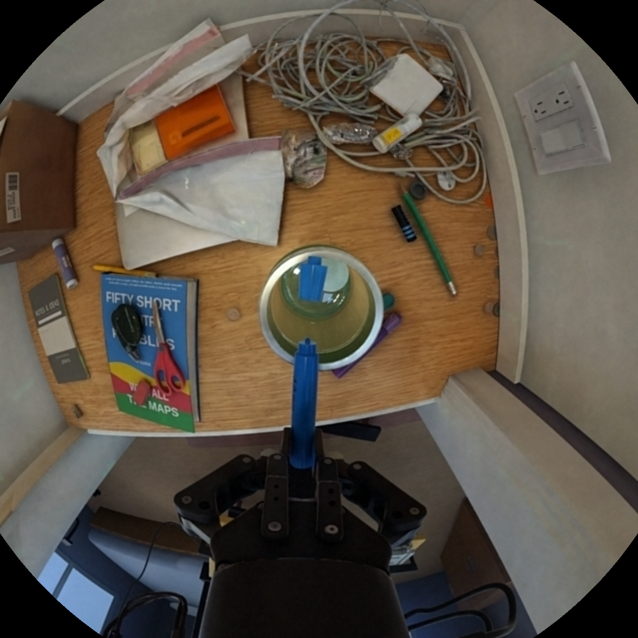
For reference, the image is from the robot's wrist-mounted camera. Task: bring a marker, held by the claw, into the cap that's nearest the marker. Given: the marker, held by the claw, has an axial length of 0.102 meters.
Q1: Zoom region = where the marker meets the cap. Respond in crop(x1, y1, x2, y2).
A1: crop(250, 270, 390, 410)
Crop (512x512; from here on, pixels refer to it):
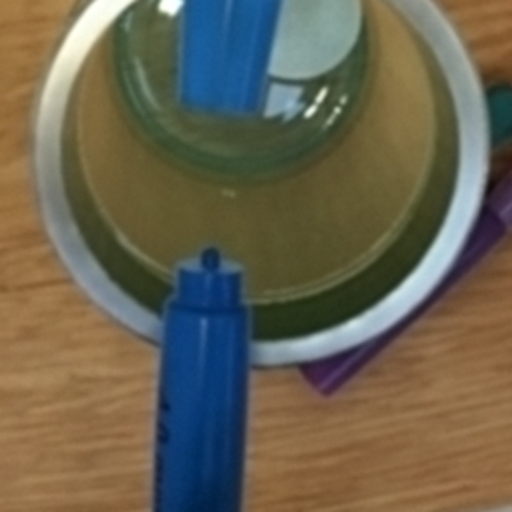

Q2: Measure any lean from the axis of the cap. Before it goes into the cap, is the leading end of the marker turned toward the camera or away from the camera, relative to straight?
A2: away

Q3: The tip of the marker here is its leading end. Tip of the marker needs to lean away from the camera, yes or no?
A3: No

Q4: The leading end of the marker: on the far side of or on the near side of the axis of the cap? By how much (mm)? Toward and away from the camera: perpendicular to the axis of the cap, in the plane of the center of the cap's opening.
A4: Unclear from this view: probably between 2.0 mm to the near side and 10.0 mm to the far side. I'd look again from closer, or from another side.

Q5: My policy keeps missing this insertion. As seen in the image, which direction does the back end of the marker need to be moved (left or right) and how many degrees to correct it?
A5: Left, 3 degrees

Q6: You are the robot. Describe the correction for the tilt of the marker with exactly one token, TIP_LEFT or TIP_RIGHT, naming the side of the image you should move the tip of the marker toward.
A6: TIP_RIGHT

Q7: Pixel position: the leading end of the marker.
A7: [211, 246]

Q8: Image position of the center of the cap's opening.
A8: [219, 106]

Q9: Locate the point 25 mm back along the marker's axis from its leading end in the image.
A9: [204, 375]

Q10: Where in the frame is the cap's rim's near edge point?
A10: [218, 111]

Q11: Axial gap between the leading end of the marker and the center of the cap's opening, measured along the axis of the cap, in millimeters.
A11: 26.0 mm

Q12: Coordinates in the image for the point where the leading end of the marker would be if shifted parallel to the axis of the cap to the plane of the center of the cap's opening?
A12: [228, 105]
